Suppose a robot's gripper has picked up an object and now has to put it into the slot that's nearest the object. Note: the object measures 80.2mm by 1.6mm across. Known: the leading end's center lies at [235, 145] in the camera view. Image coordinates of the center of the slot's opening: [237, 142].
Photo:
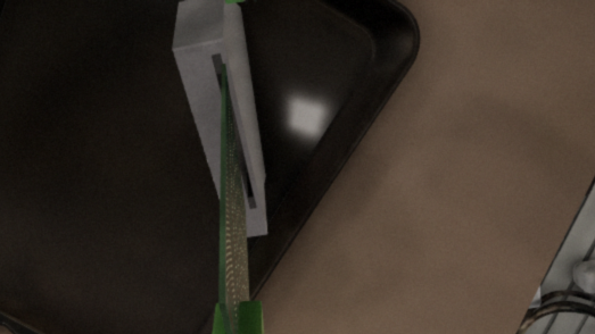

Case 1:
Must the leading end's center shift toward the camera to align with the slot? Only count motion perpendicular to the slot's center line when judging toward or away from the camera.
no
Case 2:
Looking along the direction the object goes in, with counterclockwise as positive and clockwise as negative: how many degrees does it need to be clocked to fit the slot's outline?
5°
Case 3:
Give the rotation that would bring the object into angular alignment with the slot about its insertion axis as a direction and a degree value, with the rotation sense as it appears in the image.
anticlockwise 5 deg
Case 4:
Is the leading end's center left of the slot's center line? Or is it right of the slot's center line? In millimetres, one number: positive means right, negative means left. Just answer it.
-1.1
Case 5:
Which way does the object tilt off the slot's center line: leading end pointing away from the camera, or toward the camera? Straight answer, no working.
away
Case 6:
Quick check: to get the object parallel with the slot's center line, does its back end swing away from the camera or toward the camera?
away
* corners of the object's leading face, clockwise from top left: [221, 63], [225, 63], [245, 209], [242, 209]
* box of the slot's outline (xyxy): [216, 73, 253, 197]
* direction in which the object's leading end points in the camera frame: [0.01, -0.72, 0.69]
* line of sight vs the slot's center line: 38 degrees
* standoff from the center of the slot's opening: 26.6 mm
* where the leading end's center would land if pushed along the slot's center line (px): [234, 111]
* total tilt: 4 degrees
